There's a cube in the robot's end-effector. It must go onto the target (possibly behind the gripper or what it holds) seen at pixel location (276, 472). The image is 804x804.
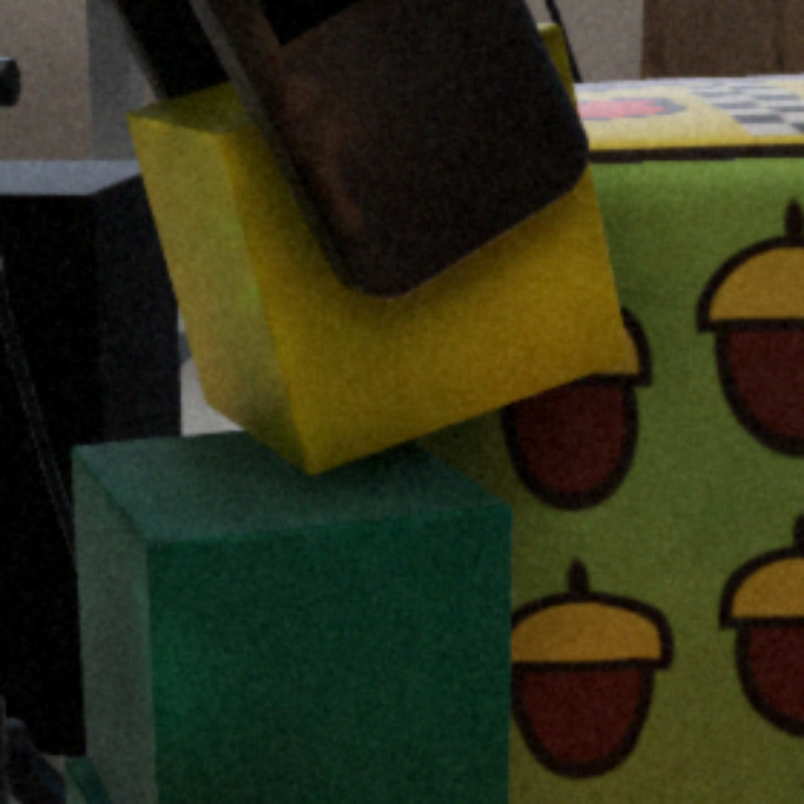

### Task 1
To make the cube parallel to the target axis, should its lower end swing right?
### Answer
No
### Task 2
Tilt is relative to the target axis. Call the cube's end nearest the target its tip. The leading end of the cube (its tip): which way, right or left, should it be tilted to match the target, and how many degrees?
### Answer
Left, 13°
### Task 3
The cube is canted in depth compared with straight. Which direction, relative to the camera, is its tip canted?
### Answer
Away from the camera
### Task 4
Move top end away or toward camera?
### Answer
away
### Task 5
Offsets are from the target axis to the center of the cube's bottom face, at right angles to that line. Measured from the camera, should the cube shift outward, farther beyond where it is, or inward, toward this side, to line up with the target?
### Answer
Inward
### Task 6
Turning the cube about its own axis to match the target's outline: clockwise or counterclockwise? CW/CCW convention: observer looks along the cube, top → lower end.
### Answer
Clockwise
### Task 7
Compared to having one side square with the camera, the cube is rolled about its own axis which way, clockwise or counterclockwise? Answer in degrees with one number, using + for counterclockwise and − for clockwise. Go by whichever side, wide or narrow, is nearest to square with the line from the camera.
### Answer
19
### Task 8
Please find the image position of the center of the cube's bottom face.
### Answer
(404, 382)
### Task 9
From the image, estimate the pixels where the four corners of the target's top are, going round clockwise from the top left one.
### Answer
(67, 444), (380, 413), (517, 504), (146, 547)
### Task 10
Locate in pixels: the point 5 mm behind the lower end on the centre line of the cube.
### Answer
(391, 330)
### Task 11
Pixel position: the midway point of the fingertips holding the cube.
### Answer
(387, 219)
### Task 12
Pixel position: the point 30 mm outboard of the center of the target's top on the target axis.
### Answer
(269, 104)
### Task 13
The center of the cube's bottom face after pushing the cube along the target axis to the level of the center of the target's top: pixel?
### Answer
(404, 424)
